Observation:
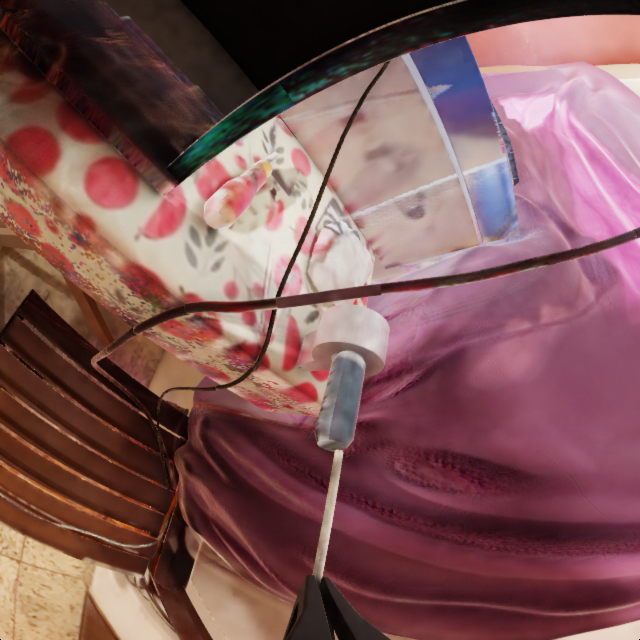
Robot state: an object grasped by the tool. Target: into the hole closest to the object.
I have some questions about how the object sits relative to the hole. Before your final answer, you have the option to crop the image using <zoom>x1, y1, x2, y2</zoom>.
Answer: <zoom>240, 300, 440, 500</zoom>
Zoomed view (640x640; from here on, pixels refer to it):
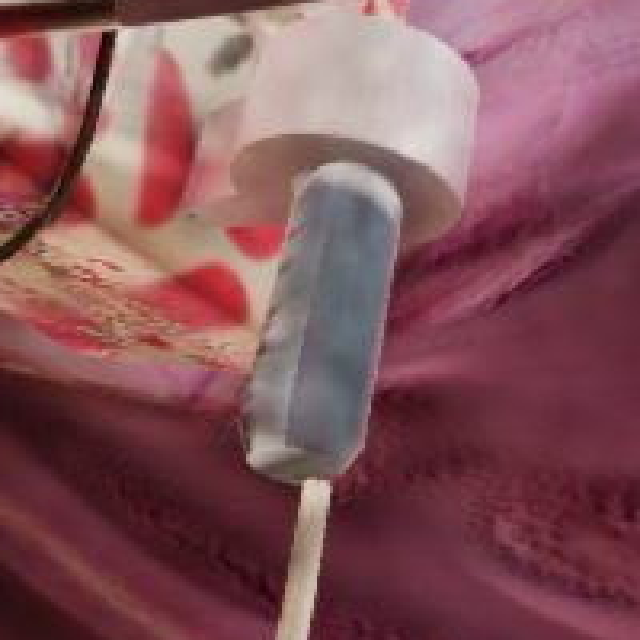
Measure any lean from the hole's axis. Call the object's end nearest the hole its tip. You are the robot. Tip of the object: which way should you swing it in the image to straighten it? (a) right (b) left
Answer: a
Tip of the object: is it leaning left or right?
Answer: Left.
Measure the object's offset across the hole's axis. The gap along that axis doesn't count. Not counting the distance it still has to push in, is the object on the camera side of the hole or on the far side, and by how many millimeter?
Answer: On the camera side, 10.7 mm.
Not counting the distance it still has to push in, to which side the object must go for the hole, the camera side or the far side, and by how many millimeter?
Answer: To the far side, 10.7 mm.
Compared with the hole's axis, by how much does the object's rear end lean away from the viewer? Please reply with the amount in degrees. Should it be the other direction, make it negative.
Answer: -12
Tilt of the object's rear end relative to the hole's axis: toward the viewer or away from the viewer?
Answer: Toward
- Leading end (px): x=352, y=187
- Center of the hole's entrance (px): x=343, y=196
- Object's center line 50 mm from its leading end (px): x=313, y=401
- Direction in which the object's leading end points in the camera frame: [0.19, -0.68, 0.71]
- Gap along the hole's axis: 2.9 mm
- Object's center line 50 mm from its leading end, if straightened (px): x=298, y=419
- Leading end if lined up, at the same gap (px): x=340, y=207
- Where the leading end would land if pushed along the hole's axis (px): x=354, y=175
